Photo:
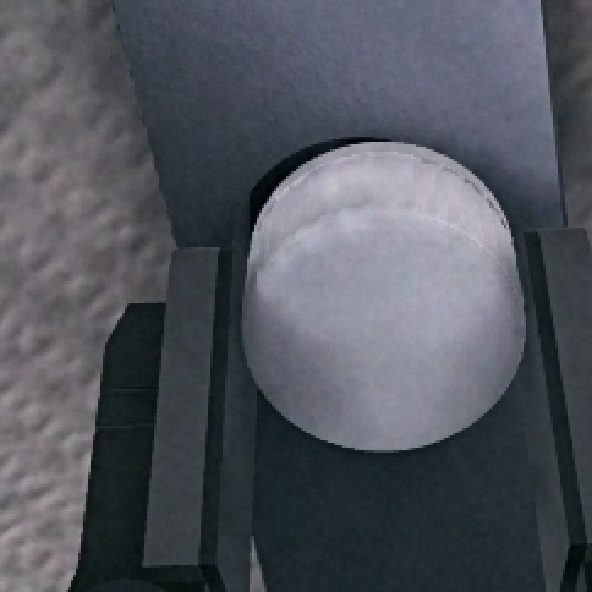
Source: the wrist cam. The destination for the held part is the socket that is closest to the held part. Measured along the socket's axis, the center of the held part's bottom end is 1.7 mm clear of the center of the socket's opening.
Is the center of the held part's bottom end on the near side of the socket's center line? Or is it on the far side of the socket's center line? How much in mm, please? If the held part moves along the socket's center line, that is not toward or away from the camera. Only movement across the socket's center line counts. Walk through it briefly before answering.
Leading end at (381, 263), socket at (364, 261)
Gap along the axis ≈ 1.7 mm
Pushed straight in, it lands at (382, 256)
Its miss has a component of 7.8 px to the near side
Scale that way ≈ 7.17 px/mm
Offset = 7.8 / 7.17 = 1.1 mm
So: near side, 1.1 mm
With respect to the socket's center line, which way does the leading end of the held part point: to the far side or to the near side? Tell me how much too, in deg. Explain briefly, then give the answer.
Leading end at (381, 263)
10 mm back along its center line: (382, 303)
If it were straight, that would be at (374, 304)
The difference has a component of 1.6 px to the near side
At about 7.57 px/mm, that's 1.6 / 7.57 = 0.2 mm
Its tail end leans asin(0.2 / 10) = 1° that way, so its leading end points to the far side
So: far side, 1°
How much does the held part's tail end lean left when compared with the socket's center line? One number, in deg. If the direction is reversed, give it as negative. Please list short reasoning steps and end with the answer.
Leading end at (381, 263)
10 mm back along its center line: (382, 303)
If it were straight, that would be at (374, 304)
The difference has a component of 7.8 px right
At about 8.76 px/mm, that's 7.8 / 8.76 = 0.9 mm
Its tail end leans asin(0.9 / 10) = 5° that way, so its leading end points left
So: -5
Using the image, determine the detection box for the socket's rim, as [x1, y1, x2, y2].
[232, 138, 497, 373]
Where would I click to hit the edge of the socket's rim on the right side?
(496, 285)
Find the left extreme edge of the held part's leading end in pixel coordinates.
(250, 244)
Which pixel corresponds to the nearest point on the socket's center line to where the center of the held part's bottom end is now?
(363, 268)
